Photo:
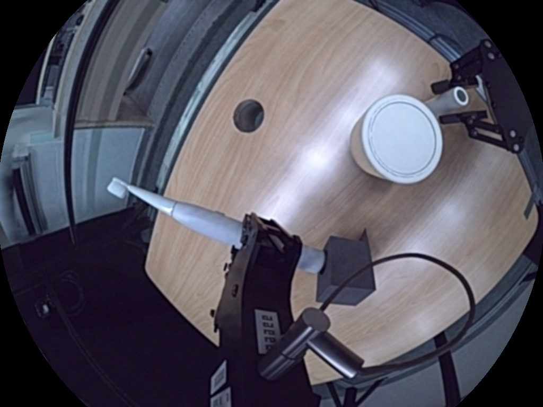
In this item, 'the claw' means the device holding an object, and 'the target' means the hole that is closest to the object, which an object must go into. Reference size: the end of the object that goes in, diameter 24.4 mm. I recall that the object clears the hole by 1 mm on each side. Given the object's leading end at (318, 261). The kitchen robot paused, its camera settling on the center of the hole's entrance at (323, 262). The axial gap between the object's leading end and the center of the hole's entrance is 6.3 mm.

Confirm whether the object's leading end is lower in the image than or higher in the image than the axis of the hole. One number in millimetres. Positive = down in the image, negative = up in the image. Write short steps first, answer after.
Leading end at (318, 261), hole at (323, 262)
Gap along the axis ≈ 6.3 mm
Pushed straight in, it lands at (324, 262)
Its miss has a component of 0.2 px down in the image
Scale that way ≈ 0.99 px/mm
Offset = 0.2 / 0.99 = 0.2 mm
Final answer: 0.2

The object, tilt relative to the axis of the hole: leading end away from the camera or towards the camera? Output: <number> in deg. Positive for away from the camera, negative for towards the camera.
15

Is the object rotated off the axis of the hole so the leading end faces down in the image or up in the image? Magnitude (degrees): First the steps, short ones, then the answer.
Leading end at (318, 261)
50 mm back along its center line: (271, 246)
If it were straight, that would be at (268, 251)
The difference has a component of 5.5 px up in the image
At about 1.05 px/mm, that's 5.5 / 1.05 = 5.2 mm
Its back end leans asin(5.2 / 50) = 6° that way, so its leading end points down in the image
Final answer: down, 6°
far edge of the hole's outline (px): (320, 261)
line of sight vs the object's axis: 62°
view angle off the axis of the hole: 75°
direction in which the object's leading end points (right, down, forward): [0.92, 0.36, 0.15]
